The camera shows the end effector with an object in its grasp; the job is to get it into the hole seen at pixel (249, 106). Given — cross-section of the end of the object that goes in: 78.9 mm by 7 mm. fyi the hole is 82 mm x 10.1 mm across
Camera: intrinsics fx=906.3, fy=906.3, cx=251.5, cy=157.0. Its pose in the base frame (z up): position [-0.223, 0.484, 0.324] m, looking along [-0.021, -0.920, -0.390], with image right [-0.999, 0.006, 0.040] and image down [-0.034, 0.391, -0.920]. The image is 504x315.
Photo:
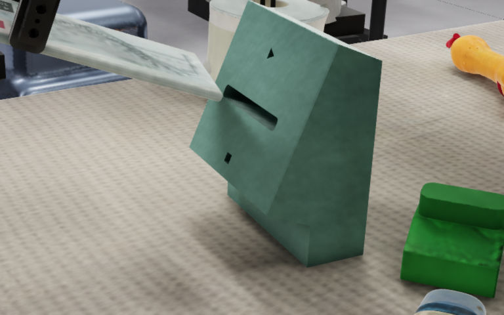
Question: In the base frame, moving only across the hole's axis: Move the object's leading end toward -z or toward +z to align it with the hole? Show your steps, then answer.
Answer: Move toward the bottom of the picture ≈ 11.8 mm, along [0.27, 0.31, -0.91]
Move away from the viewer ≈ -23.3 mm, along [0.50, -0.85, -0.15]
z: 11.8 × -0.91 + -23.3 × -0.15 = -7.2 mm
So: -z
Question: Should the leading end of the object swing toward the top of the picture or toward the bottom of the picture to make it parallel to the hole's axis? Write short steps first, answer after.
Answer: Leading end at [207, 76]
50 mm back along its center line: [145, 59]
If it were straight, that would be at [148, 57]
The difference has a component of 2.1 px toward the bottom of the picture
At about 1.42 px/mm, that's 2.1 / 1.42 = 1.5 mm
Its tail end leans asin(1.5 / 50) = 2° that way, so its leading end points toward the top of the picture
So: down
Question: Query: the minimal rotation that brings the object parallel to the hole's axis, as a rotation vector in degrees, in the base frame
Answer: [-1, -4, 6]
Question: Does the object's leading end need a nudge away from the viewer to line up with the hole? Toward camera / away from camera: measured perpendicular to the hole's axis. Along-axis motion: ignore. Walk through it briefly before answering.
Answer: Leading end at [207, 76], hole at [249, 106]
Gap along the axis ≈ 27.0 mm
Pushed straight in, it lands at [237, 86]
Its miss has a component of 16.7 px away from the viewer
Scale that way ≈ 0.71 px/mm
Offset = 16.7 / 0.71 = 23.5 mm
So: no
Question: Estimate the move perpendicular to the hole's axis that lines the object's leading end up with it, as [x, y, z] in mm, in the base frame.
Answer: [-8.6, 23.6, -7.3]
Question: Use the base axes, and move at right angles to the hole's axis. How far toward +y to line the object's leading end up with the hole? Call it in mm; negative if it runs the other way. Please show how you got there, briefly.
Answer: Move toward the bottom of the picture ≈ 11.8 mm, along [0.27, 0.31, -0.91]
Move away from the viewer ≈ -23.3 mm, along [0.50, -0.85, -0.15]
y: 11.8 × 0.31 + -23.3 × -0.85 = 23.5 mm
So: 23.5
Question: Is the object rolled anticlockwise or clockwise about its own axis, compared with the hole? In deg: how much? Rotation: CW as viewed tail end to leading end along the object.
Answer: 8 deg clockwise
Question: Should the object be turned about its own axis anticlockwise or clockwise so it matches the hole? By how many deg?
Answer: 8 deg anticlockwise
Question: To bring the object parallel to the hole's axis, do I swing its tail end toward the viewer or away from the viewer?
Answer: toward
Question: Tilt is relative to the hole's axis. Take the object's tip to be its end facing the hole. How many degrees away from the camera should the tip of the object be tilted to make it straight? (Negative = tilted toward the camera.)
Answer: 7°
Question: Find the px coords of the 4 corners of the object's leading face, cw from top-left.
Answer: [195, 53], [224, 94], [221, 102], [192, 60]
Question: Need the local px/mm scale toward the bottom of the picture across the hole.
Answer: 1.4
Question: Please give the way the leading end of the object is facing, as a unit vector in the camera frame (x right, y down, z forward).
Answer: [0.87, 0.21, 0.45]
